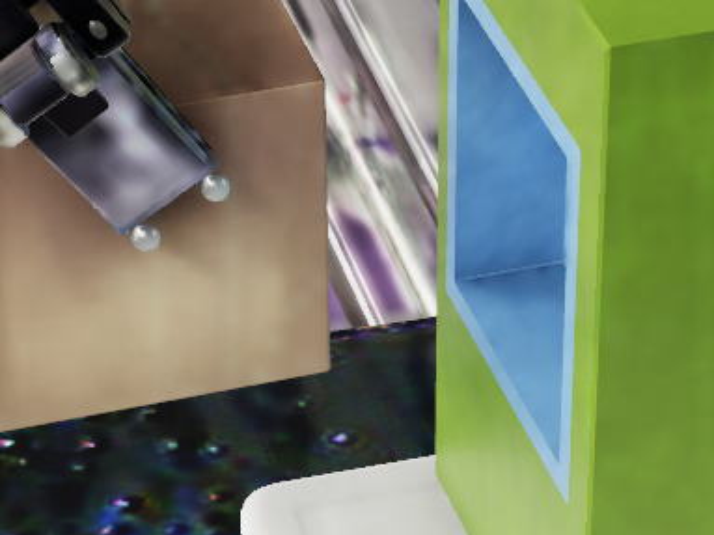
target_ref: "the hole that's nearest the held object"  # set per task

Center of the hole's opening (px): (508, 225)
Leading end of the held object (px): (283, 142)
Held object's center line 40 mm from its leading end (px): (58, 180)
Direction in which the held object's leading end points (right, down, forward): [0.95, -0.18, 0.26]
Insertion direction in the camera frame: [0.95, -0.17, 0.26]
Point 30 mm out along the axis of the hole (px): (341, 254)
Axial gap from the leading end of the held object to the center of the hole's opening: 33.4 mm
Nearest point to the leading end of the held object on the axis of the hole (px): (322, 257)
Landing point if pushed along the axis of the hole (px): (466, 113)

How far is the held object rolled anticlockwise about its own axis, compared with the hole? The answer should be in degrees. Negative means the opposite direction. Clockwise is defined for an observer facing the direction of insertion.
-1

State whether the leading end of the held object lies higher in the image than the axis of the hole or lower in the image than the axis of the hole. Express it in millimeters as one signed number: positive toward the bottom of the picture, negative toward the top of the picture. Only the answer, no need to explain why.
-20.5

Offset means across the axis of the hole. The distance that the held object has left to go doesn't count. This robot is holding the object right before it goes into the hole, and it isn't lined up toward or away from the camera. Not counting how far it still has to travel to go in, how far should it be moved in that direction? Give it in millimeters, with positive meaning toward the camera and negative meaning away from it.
+14.4 mm

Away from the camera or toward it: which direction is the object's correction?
Toward the camera.
